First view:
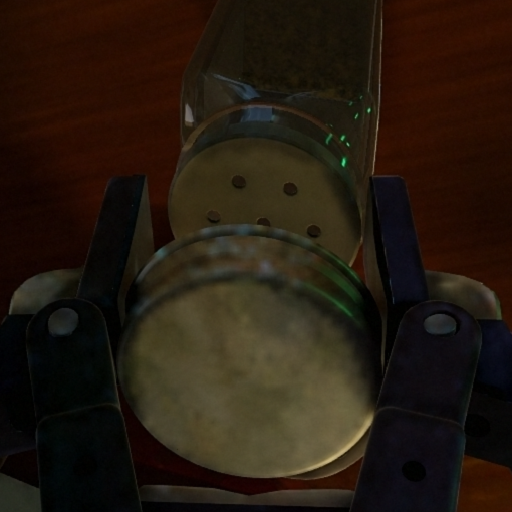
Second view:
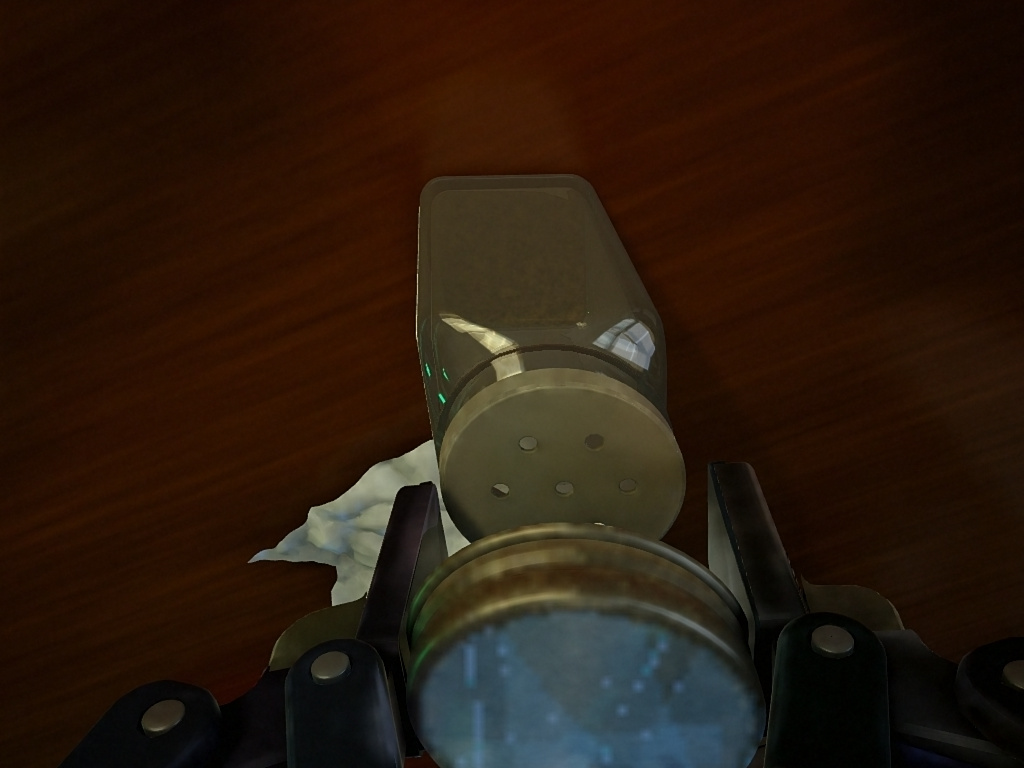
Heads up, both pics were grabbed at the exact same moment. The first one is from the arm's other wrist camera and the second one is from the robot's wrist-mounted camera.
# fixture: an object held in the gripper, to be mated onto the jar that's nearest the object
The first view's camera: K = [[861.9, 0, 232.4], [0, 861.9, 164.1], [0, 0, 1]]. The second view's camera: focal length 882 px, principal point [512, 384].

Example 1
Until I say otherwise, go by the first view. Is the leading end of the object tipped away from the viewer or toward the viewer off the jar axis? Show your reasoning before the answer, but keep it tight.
Leading end at [253, 334]
10 mm back along its center line: [252, 374]
If it were straight, that would be at [247, 374]
The difference has a component of 1.2 px toward the viewer
At about 4.45 px/mm, that's 1.2 / 4.45 = 0.3 mm
Its back end leans asin(0.3 / 10) = 2° that way, so its leading end points away from the viewer
Answer: away

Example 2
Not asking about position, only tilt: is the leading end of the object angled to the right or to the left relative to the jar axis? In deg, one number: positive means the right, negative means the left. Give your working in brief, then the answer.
Leading end at [253, 334]
10 mm back along its center line: [252, 374]
If it were straight, that would be at [247, 374]
The difference has a component of 5.5 px to the right
At about 6.03 px/mm, that's 5.5 / 6.03 = 0.9 mm
Its back end leans asin(0.9 / 10) = 5° that way, so its leading end points to the left
Answer: -5

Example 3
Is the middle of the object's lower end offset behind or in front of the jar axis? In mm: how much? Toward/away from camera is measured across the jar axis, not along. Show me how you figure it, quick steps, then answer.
The first view: leading end at [253, 334], jar at [262, 225]
The second view: leading end at [579, 649], jar at [565, 488]
Let g be the gap along the axis, d the offset away from the first view's camera, and s the offset to the right in the first view
s ≈ 2.1 mm
In the first view it looks 19.2 mm out along the axis: 0.56 g + 0.83 d - 0.01 s = 19.2
In the second view it looks 21.4 mm out along the axis: 0.64 g - 0.75 d - 0.16 s = 21.4
Solving: g = 34.1 mm, d = 0.1 mm
Answer: behind, 0.1 mm

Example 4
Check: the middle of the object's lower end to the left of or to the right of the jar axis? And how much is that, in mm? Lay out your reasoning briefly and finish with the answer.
Leading end at [253, 334], jar at [262, 225]
Gap along the axis ≈ 33.9 mm
Pushed straight on, it lands at [271, 227]
Its miss has a component of 9.8 px to the right
Scale that way ≈ 4.77 px/mm
Offset = 9.8 / 4.77 = 2.1 mm
Answer: right, 2.1 mm
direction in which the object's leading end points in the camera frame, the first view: [0.04, -0.49, 0.87]
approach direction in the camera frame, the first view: [0.13, -0.49, 0.86]
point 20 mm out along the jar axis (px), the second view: [581, 575]
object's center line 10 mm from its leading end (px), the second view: [582, 714]
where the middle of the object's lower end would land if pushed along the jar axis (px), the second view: [553, 487]

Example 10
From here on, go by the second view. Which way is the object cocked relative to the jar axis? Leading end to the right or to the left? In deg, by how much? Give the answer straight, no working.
right, 5°

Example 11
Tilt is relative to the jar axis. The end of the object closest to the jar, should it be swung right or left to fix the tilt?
It should be swung left.
